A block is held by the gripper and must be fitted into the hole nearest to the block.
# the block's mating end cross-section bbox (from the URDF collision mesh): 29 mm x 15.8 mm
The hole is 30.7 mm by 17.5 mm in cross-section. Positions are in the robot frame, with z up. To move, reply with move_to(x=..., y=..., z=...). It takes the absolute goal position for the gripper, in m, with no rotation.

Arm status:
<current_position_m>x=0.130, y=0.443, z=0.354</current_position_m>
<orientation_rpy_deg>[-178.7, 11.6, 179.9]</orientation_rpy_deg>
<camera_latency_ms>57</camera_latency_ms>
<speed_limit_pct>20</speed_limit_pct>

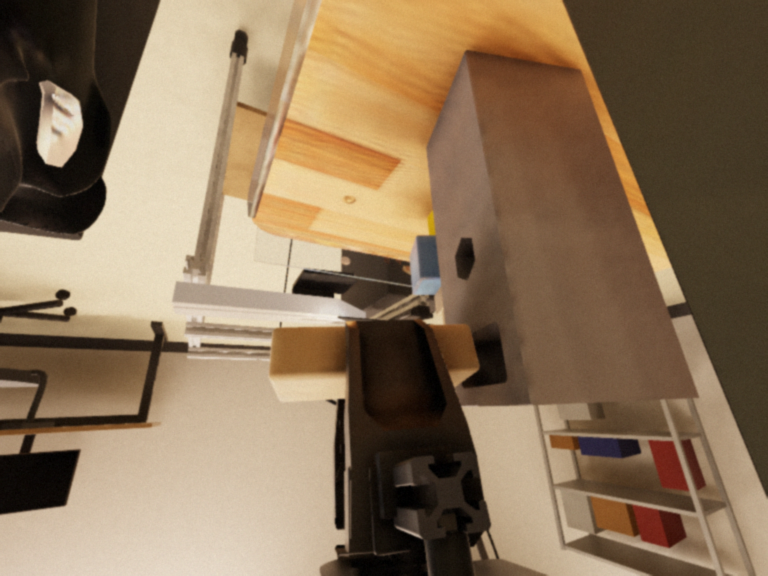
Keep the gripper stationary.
move_to(x=0.130, y=0.443, z=0.354)

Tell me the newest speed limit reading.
20%
